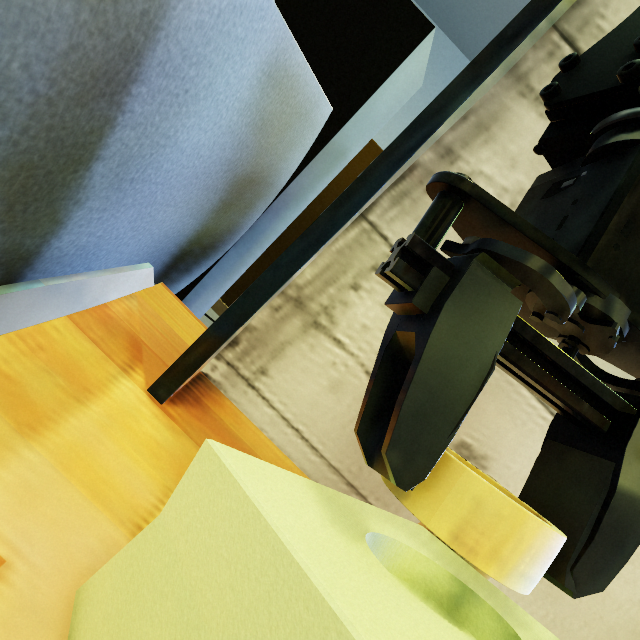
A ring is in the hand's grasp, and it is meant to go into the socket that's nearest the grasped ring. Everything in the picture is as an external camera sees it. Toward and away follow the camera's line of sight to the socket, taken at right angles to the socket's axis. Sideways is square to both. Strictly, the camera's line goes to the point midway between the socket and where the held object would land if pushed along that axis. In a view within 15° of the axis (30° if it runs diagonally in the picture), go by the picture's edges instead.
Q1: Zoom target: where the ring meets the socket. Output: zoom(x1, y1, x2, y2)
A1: zoom(210, 290, 560, 640)
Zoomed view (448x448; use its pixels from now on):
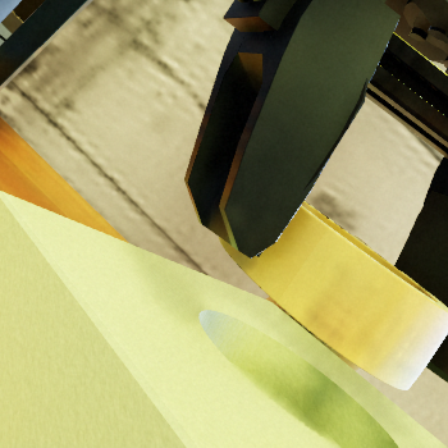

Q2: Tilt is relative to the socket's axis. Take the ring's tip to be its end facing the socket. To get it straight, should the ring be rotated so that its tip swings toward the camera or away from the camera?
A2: Toward the camera

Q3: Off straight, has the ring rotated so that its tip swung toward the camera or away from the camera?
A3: Away from the camera

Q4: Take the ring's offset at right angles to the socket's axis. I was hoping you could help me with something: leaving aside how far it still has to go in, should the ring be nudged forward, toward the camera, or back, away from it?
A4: back
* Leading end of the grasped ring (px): (307, 303)
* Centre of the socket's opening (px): (296, 380)
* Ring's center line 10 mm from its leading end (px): (337, 259)
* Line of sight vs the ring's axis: 81°
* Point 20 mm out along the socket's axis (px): (346, 284)
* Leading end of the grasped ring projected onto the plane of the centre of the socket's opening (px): (272, 367)
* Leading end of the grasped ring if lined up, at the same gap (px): (330, 316)
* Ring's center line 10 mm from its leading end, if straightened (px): (332, 256)
